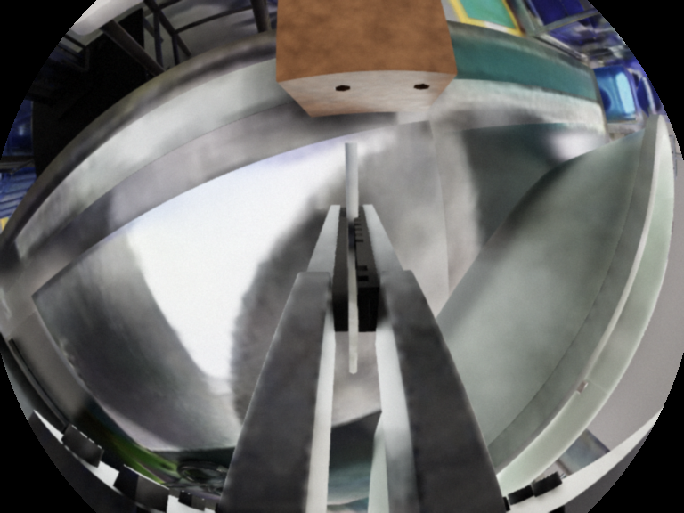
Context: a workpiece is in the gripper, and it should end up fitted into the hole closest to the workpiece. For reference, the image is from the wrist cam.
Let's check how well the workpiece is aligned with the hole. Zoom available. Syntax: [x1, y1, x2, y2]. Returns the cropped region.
[240, 50, 440, 250]
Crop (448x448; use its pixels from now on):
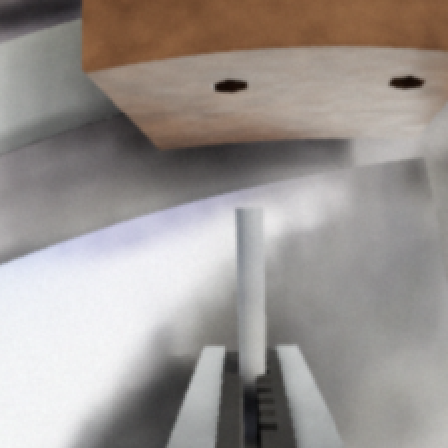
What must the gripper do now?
Tilt the workpiece's back end 10.3 deg nearer to the camera, pivoting on its leading end. Shift the workpiece 1.6 mm to the left and 1.9 mm nearer to the camera. Then slide it straight in.
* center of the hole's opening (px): [230, 86]
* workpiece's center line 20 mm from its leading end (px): [252, 343]
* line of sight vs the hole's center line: 67.4 deg
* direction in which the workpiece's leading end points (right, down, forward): [-0.03, -0.89, -0.45]
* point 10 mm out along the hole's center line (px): [234, 149]
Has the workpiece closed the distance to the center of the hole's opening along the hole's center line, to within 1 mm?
no
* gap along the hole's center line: 18.2 mm
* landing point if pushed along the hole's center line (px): [241, 90]
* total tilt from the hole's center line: 10.4 deg
